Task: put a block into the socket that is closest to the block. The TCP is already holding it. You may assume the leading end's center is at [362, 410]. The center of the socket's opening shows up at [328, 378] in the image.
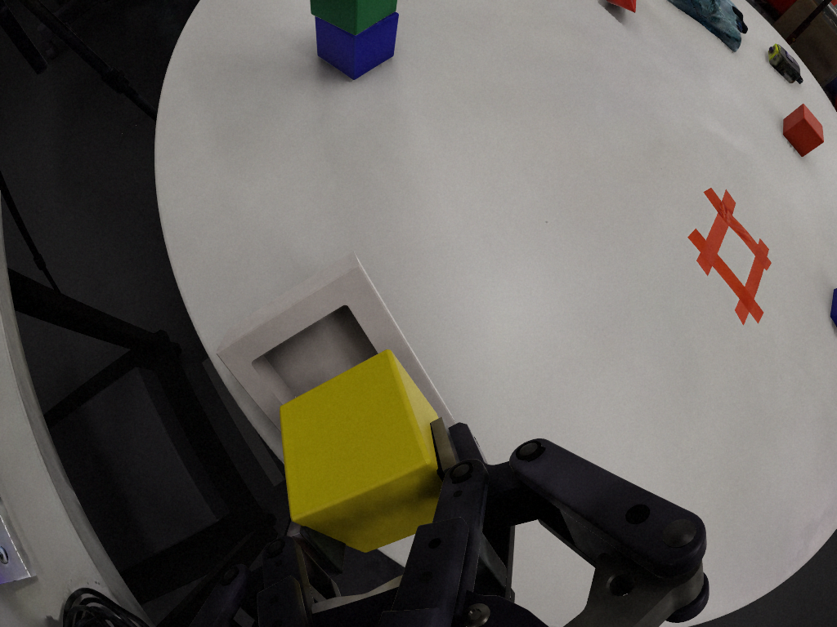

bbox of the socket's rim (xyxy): [249, 303, 403, 441]
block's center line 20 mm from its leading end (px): [373, 450]
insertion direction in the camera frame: [-0.23, -0.32, 0.92]
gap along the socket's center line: 2.1 cm
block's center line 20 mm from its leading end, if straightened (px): [368, 439]
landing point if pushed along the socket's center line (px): [357, 385]
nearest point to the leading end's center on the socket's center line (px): [329, 402]
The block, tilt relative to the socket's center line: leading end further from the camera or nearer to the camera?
nearer
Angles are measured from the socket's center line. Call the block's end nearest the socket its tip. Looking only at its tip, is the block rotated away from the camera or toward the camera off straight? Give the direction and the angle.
Toward the camera, 18°
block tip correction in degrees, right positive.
4
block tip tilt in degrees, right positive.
-4
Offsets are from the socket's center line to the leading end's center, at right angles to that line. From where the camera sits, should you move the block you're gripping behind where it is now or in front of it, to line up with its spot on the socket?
In front
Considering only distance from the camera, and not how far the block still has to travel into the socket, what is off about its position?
It is too far from the camera
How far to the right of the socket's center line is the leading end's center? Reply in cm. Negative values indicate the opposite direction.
1.3
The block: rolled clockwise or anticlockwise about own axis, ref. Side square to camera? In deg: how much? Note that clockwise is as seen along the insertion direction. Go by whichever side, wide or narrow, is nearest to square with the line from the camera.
19 deg anticlockwise
